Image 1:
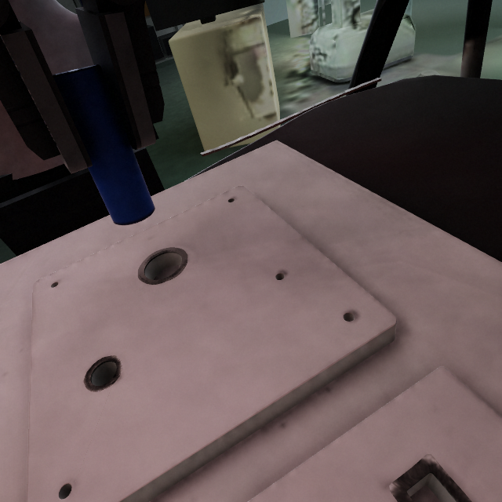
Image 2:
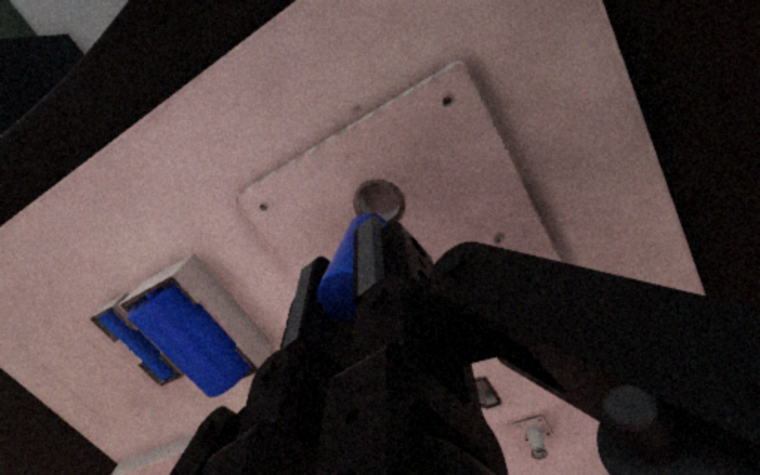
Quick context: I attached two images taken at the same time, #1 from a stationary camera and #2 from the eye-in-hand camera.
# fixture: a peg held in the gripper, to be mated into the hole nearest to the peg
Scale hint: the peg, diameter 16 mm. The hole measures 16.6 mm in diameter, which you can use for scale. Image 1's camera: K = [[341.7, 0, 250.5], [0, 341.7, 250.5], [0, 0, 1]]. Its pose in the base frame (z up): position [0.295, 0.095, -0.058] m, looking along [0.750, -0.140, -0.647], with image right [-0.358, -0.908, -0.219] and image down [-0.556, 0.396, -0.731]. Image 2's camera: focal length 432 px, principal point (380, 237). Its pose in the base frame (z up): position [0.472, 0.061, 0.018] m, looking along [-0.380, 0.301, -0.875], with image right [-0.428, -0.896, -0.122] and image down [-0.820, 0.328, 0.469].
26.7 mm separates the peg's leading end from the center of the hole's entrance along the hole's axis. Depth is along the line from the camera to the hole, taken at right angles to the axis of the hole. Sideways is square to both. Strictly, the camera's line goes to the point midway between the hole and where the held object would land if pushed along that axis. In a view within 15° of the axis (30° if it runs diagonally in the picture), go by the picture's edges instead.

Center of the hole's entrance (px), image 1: (163, 265)
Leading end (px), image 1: (134, 215)
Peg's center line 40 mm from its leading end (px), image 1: (87, 103)
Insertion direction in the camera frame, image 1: [0.22, 0.73, 0.65]
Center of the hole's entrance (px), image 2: (379, 204)
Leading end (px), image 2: (369, 233)
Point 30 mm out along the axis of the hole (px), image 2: (369, 237)
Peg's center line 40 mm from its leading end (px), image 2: (352, 281)
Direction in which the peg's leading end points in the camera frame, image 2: [0.10, -0.35, 0.93]
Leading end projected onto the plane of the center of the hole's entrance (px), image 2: (378, 204)
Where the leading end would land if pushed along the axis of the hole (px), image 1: (162, 265)
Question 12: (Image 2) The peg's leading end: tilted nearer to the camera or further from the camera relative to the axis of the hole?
Further
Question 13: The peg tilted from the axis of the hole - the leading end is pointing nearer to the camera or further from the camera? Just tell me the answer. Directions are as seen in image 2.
Further
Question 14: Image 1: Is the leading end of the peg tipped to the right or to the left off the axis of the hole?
Left
